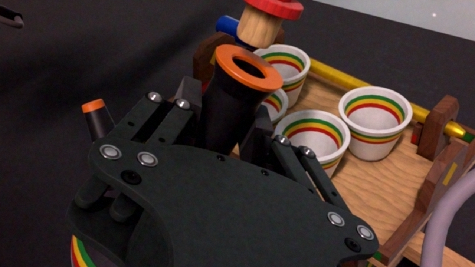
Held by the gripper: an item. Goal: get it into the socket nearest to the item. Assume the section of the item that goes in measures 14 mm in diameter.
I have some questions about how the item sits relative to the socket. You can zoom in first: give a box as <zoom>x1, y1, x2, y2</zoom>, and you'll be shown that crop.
<zoom>180, 0, 310, 130</zoom>
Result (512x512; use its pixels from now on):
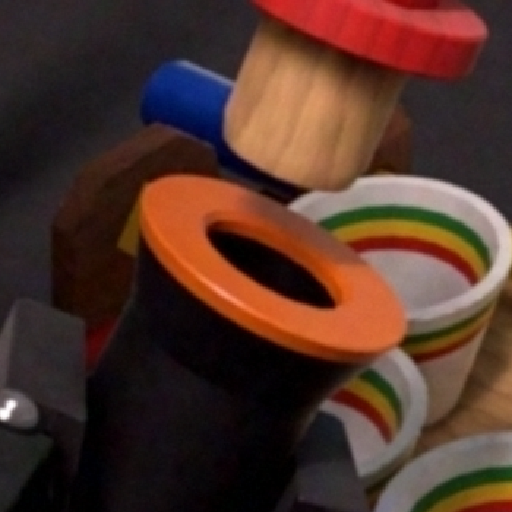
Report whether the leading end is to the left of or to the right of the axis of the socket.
Left
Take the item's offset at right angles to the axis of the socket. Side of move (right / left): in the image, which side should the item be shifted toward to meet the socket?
Right
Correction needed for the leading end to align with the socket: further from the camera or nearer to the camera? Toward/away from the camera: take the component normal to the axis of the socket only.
Nearer
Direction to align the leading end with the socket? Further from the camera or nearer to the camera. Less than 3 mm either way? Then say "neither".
neither
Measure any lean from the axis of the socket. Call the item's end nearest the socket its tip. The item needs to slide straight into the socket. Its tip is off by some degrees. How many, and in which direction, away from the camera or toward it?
2 degrees, toward the camera.
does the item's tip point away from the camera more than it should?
no
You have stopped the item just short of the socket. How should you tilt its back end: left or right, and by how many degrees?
Right, 6°
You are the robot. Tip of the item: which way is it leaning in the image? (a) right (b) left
a
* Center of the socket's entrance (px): (277, 258)
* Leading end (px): (286, 162)
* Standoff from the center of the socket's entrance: 8.3 mm
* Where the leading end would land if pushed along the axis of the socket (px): (245, 236)
